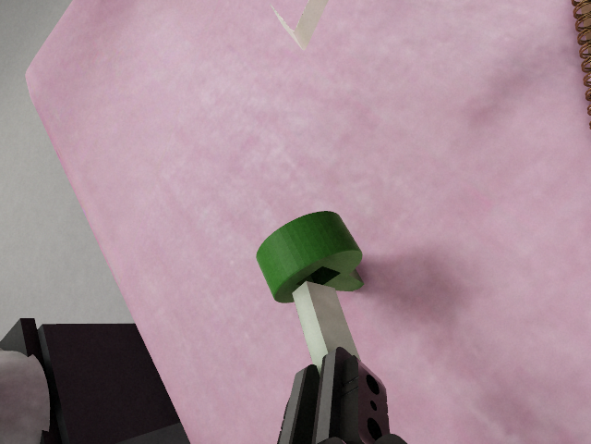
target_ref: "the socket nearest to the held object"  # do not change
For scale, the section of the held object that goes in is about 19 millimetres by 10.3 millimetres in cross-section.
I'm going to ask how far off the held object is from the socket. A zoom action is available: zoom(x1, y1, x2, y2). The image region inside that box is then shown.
zoom(240, 240, 370, 370)
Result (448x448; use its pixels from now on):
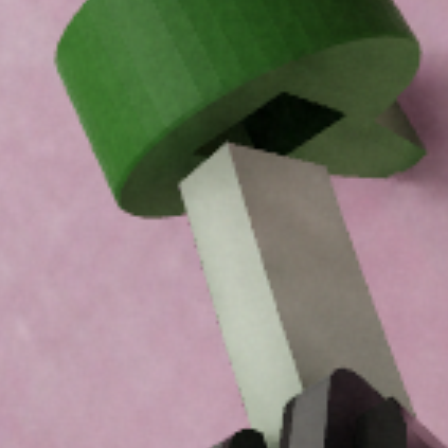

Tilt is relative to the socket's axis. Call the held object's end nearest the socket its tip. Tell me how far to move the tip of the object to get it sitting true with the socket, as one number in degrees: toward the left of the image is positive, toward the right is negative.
6°

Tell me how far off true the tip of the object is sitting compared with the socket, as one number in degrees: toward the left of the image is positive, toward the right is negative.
-6°

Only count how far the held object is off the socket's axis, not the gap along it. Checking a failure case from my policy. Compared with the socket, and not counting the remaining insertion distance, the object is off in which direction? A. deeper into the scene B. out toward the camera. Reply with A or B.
B

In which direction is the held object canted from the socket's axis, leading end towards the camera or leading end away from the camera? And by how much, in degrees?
Away, 12 degrees

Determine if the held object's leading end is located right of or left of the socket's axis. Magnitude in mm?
Left, 5.0 mm

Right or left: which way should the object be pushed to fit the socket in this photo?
It should be pushed to the right.

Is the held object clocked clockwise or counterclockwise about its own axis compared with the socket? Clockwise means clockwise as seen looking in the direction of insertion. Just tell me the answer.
Counterclockwise

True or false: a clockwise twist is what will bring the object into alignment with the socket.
True
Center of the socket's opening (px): (273, 132)
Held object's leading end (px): (253, 175)
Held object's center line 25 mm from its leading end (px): (318, 351)
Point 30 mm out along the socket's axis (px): (380, 335)
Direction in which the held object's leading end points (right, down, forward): [-0.28, -0.72, 0.63]
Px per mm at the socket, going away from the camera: 2.2
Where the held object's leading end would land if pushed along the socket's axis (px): (236, 141)
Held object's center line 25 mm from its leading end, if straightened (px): (344, 351)
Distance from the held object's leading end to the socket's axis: 6.5 mm
